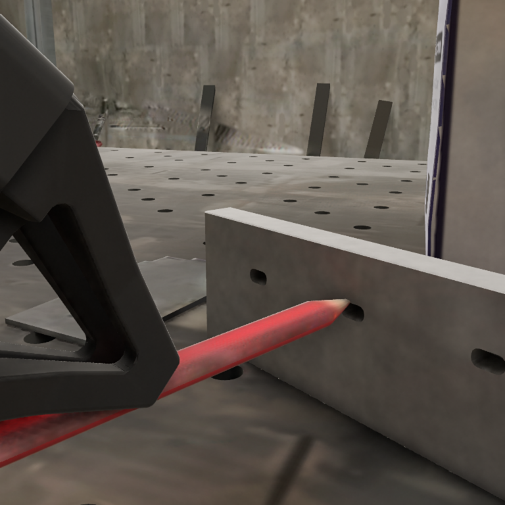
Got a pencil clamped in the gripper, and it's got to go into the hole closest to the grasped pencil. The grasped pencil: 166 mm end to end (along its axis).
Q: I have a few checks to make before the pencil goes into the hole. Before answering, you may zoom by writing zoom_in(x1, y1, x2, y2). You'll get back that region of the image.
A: zoom_in(260, 240, 390, 370)
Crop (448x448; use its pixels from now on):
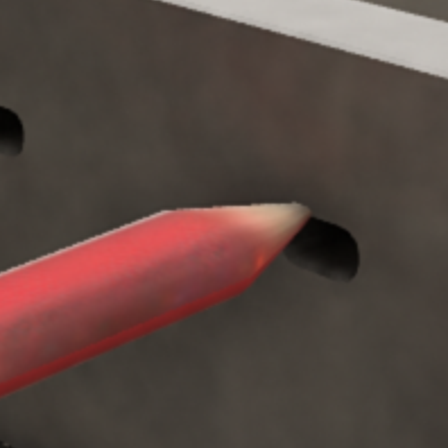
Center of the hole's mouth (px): (318,246)
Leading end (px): (301,211)
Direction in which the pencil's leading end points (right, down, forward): [0.75, -0.21, 0.63]
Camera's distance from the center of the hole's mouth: 21.4 cm
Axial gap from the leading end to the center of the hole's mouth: 0.30 cm
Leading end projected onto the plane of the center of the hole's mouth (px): (320,204)
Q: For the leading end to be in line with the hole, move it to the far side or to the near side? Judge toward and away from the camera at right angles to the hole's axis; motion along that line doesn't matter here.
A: Far side
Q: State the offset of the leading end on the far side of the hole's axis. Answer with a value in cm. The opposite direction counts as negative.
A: -0.23
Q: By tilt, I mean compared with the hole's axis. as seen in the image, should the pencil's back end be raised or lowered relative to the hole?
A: it should be raised.
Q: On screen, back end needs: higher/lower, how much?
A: Higher, 3°
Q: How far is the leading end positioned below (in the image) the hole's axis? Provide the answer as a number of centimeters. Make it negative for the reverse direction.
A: -0.40
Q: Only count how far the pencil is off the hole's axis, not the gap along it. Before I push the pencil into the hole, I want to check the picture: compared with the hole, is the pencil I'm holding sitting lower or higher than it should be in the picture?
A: higher
